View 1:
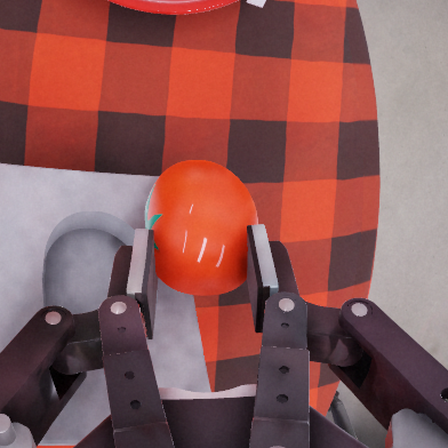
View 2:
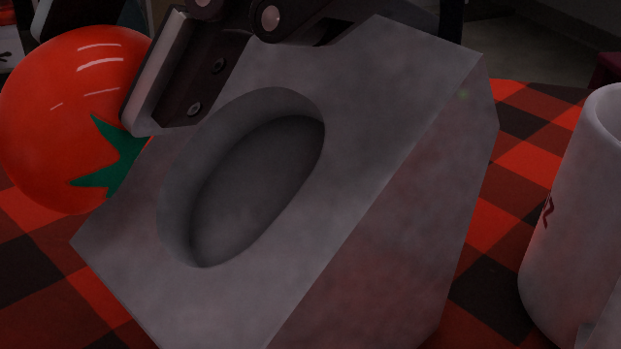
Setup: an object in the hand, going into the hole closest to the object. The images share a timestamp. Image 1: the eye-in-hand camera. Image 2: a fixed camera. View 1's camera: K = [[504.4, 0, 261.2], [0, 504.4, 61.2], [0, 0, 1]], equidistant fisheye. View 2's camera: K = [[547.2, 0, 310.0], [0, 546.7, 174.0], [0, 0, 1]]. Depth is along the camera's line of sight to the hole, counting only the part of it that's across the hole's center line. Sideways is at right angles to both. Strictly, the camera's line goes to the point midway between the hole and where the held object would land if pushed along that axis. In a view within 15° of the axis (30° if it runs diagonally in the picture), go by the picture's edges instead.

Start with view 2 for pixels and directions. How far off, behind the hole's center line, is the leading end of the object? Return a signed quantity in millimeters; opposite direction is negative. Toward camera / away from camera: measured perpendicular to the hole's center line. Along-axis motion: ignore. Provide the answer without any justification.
38.3

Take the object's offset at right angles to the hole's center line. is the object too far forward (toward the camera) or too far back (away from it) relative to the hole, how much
too far back, 38.3 mm
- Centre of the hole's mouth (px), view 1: [100, 279]
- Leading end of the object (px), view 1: [199, 233]
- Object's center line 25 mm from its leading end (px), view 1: [210, 190]
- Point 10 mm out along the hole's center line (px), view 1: [103, 270]
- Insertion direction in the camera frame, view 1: [-0.39, 0.68, 0.62]
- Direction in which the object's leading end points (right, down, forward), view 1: [-0.24, 0.84, 0.49]
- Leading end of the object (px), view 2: [100, 121]
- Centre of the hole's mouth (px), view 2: [233, 171]
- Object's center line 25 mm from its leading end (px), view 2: [26, 98]
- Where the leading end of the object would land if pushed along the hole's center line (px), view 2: [141, 150]
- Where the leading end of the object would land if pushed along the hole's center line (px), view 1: [186, 251]

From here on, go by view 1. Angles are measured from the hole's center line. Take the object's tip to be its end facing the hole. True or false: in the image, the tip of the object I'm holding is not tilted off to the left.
True

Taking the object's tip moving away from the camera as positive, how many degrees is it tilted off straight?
-9°

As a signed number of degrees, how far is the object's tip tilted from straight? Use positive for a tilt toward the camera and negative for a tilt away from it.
+9°
